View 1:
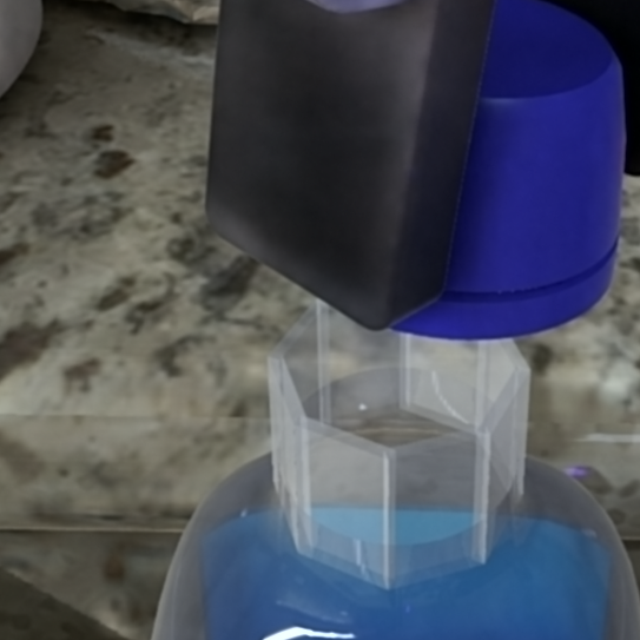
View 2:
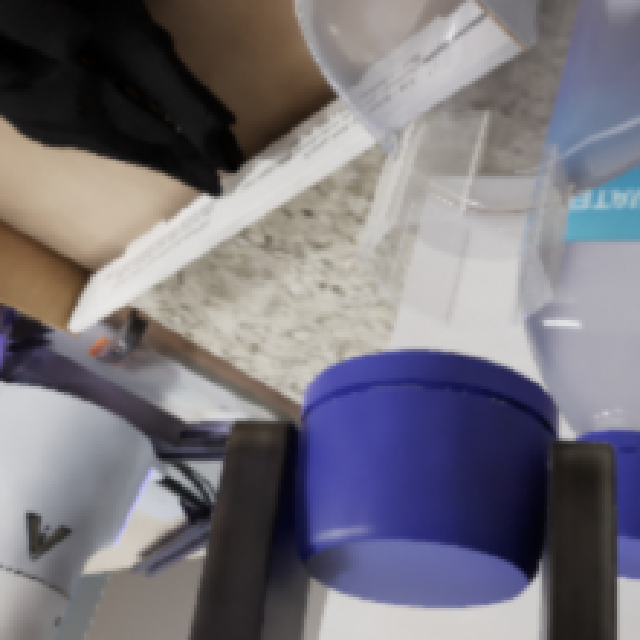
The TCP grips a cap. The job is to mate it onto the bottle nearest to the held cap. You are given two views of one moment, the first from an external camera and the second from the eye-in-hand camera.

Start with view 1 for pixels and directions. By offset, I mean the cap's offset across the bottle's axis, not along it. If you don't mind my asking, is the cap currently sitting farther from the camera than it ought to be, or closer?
closer
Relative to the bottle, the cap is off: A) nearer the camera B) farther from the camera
A
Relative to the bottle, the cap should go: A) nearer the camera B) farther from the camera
B
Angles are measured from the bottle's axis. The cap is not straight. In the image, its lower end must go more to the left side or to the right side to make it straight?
right
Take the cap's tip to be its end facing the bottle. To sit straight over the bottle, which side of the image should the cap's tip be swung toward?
Right
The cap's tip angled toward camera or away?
toward
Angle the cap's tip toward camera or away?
away
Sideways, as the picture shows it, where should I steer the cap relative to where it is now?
Further left
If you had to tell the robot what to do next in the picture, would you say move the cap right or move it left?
I'd say move it left.
